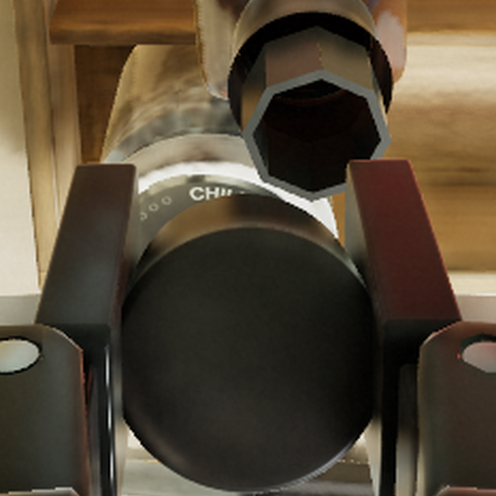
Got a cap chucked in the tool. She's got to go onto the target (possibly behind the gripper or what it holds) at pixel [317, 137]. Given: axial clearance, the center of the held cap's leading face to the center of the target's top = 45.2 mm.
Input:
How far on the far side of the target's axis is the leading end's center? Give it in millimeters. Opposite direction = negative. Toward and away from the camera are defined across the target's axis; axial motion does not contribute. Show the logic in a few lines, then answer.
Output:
Leading end at [244, 307], target at [317, 137]
Gap along the axis ≈ 45.2 mm
Pushed straight on, it lands at [244, 124]
Its miss has a component of 17.5 px to the near side
Scale that way ≈ 6.15 px/mm
Offset = 17.5 / 6.15 = 2.8 mm
Answer: -2.8
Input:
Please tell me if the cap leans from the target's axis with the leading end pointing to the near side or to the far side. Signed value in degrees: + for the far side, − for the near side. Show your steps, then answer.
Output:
Leading end at [244, 307]
20 mm back along its center line: [247, 364]
If it were straight, that would be at [245, 425]
The difference has a component of 53.2 px to the near side
At about 8.08 px/mm, that's 53.2 / 8.08 = 6.6 mm
Its back end leans asin(6.6 / 20) = 19° that way, so its leading end points to the far side
Answer: +19
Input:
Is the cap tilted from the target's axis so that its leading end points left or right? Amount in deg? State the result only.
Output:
2° left
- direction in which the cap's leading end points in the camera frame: [0.01, -0.16, 0.99]
